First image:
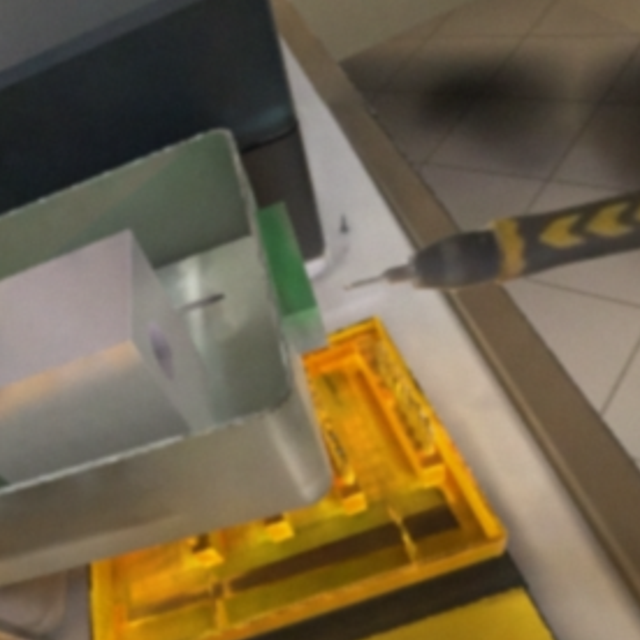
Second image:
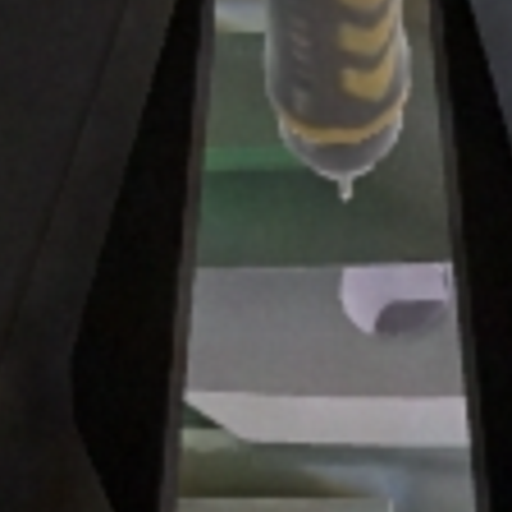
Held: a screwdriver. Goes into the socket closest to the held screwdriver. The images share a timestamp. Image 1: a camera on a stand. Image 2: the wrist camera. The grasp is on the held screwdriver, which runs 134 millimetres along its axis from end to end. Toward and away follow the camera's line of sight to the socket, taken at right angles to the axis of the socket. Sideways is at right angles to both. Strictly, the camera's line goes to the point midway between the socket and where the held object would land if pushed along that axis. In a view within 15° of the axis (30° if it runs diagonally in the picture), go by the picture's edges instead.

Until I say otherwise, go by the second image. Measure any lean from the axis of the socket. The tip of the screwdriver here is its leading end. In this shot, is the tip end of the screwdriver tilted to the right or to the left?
It's tilted to the left.
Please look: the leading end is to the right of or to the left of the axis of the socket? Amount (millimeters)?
left, 0.1 mm
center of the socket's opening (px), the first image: (163, 352)
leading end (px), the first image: (344, 287)
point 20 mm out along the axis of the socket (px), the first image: (232, 327)
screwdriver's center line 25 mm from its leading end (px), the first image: (446, 264)
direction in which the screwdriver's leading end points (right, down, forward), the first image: [-0.96, 0.18, 0.20]
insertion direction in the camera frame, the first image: [-0.94, 0.32, 0.16]
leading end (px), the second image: (345, 194)
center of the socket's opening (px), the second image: (394, 287)
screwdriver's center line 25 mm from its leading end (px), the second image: (340, 118)
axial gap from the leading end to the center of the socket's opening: 50.2 mm
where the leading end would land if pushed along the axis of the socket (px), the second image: (392, 285)
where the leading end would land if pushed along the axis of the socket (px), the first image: (163, 352)
